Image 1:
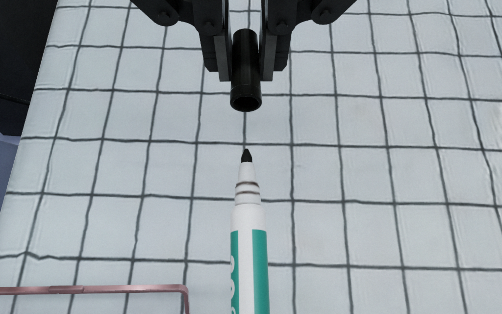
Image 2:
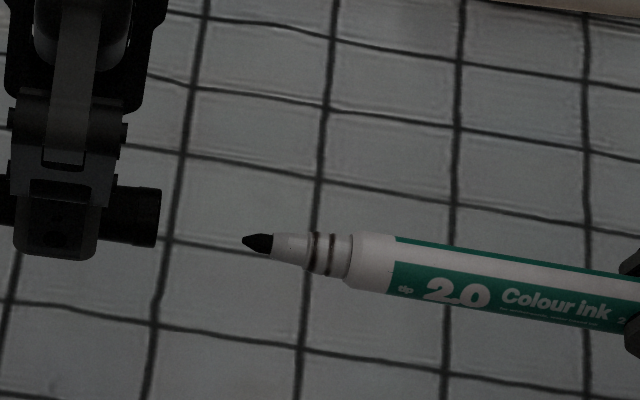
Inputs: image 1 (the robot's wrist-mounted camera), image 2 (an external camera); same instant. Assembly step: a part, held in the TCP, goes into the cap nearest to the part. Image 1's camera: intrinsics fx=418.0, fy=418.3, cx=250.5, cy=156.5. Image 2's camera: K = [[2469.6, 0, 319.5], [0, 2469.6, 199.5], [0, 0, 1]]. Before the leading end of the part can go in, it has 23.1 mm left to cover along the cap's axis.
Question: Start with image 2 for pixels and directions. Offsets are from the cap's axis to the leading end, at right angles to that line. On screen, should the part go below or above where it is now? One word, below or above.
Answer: above

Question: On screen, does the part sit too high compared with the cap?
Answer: No

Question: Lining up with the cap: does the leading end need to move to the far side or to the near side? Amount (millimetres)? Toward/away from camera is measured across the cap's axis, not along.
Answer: Near side, 2.8 mm

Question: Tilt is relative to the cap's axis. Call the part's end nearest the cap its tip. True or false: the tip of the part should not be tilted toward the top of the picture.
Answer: True

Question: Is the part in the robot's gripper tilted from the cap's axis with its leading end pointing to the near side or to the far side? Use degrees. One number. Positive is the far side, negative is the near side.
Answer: -4

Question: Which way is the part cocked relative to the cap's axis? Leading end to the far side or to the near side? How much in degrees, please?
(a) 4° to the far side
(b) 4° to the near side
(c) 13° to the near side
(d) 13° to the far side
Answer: b
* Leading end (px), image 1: (246, 148)
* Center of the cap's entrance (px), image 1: (245, 104)
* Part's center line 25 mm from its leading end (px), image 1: (247, 198)
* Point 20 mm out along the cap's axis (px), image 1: (246, 139)
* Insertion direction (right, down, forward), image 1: [-0.02, -0.90, 0.45]
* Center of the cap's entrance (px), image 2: (158, 218)
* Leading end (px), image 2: (242, 239)
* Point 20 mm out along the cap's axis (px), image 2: (232, 228)
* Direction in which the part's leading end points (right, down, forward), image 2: [-0.97, -0.17, -0.15]
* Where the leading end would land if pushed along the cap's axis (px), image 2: (156, 229)
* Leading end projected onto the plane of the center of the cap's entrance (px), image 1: (245, 108)
